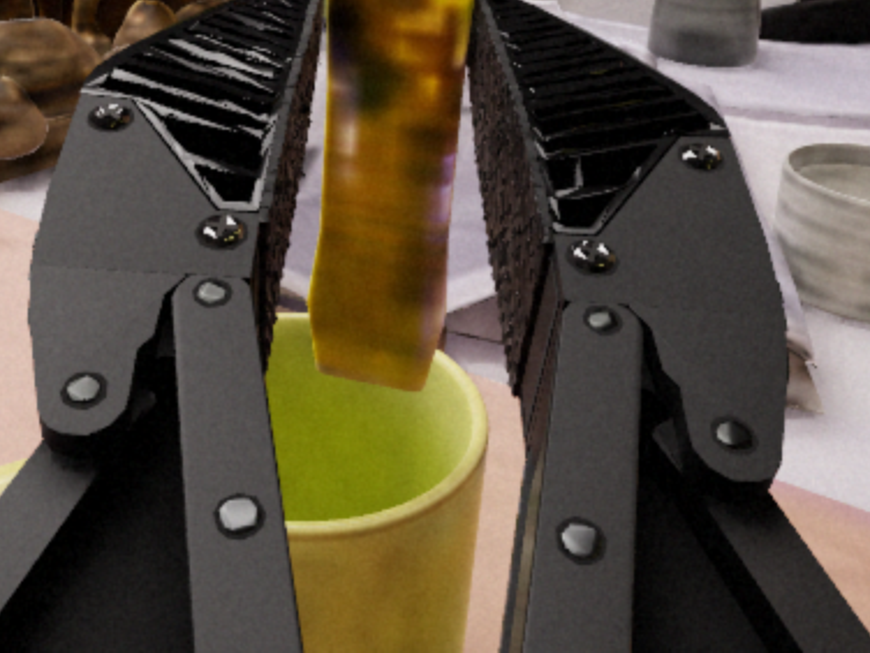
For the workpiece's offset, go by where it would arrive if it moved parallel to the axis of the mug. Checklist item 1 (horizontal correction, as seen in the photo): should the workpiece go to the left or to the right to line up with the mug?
Left
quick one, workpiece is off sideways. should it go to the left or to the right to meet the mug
to the left
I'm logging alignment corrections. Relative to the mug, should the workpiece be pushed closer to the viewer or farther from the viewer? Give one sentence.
It should be pushed farther from the viewer.
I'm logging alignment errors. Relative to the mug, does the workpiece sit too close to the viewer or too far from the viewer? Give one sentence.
It sits too close to the viewer.
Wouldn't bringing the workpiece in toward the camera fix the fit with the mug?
No
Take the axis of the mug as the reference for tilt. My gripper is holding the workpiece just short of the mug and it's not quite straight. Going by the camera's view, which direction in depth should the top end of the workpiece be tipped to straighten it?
Away from the camera
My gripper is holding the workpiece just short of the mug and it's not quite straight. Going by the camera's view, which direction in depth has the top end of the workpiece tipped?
Toward the camera
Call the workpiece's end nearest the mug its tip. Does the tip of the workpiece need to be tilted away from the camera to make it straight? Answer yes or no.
no
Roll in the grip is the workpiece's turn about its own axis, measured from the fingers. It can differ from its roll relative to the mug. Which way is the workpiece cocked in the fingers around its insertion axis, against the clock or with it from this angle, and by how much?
With the clock, 11°
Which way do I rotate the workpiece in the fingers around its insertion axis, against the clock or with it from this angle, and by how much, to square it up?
Against the clock, 11°
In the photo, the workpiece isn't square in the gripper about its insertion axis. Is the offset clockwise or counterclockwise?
Clockwise
